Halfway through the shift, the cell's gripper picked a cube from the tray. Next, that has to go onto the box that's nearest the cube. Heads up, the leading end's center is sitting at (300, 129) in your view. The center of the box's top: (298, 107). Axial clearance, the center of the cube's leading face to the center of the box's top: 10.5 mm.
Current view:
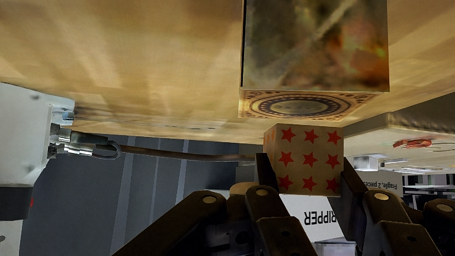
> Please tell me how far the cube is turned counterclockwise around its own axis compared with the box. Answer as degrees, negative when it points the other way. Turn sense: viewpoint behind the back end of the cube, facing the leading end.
-6
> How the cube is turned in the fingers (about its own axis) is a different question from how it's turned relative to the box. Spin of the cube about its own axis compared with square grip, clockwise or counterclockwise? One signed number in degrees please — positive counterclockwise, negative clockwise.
-7
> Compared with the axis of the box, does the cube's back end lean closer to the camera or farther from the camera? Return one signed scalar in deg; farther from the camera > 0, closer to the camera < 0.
1
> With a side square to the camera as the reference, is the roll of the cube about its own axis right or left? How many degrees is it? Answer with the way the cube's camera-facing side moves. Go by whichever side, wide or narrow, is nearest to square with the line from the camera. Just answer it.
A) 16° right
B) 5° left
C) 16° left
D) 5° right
A
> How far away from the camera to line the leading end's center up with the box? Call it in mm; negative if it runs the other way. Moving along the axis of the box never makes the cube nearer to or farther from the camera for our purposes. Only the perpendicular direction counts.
-0.8
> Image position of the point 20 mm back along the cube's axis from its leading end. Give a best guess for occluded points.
(299, 172)
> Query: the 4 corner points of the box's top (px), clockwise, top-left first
(238, 87), (386, 92), (340, 121), (237, 118)
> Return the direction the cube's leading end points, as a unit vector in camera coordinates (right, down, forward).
[0.05, -0.99, 0.16]
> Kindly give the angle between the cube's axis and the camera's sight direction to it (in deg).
81
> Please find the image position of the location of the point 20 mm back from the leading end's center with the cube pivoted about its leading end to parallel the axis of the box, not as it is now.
(300, 172)
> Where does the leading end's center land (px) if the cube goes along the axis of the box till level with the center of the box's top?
(300, 108)
